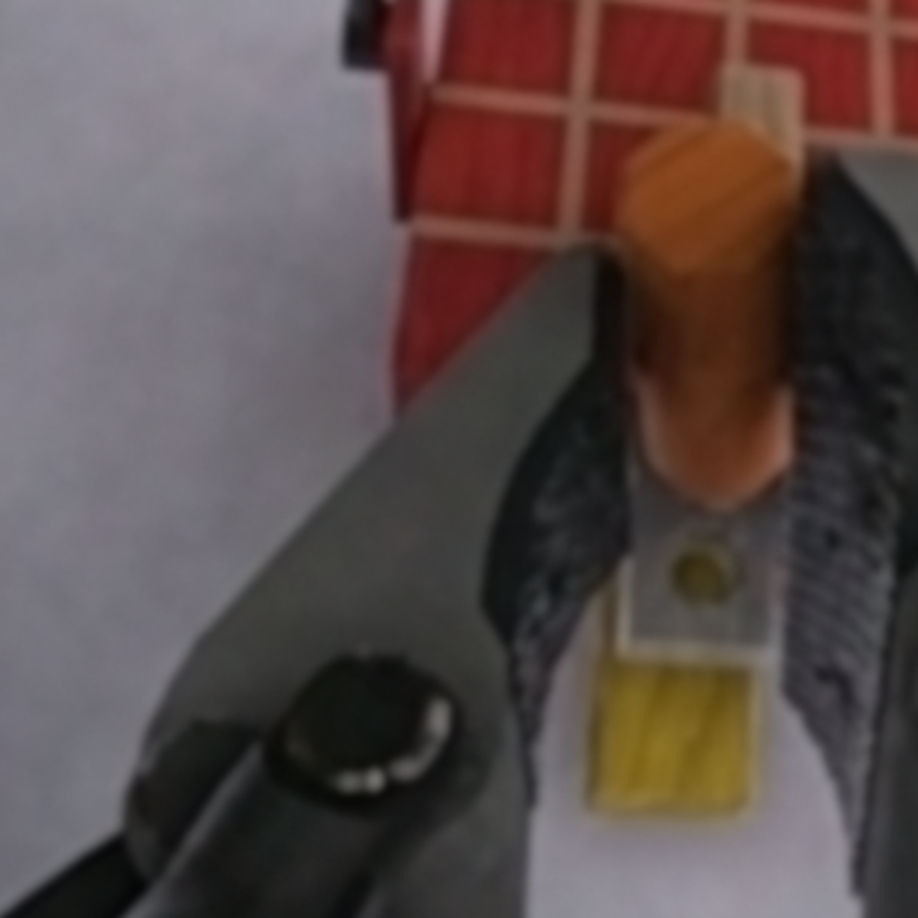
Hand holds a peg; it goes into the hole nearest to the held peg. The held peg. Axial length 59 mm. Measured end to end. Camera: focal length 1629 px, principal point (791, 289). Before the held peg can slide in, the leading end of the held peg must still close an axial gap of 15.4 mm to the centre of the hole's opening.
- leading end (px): (721, 495)
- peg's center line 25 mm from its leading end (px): (717, 392)
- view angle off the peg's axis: 21.2°
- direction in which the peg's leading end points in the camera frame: [-0.02, 0.48, 0.88]
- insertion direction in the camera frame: [-0.18, 0.50, 0.85]
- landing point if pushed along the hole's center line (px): (701, 550)
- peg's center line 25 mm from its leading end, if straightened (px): (762, 386)
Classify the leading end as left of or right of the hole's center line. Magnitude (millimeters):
1 mm left
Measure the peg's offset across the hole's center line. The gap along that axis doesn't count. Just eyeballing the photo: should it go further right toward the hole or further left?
It should go further right.
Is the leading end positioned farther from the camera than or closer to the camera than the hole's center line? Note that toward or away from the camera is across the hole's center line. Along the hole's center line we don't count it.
farther
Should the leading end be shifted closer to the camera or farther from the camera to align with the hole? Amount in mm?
2 mm closer
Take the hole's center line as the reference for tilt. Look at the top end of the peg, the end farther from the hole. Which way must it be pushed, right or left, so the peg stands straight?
Right
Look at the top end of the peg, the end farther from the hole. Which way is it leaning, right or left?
Left
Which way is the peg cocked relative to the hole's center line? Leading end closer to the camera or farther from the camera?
farther
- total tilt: 9.3°
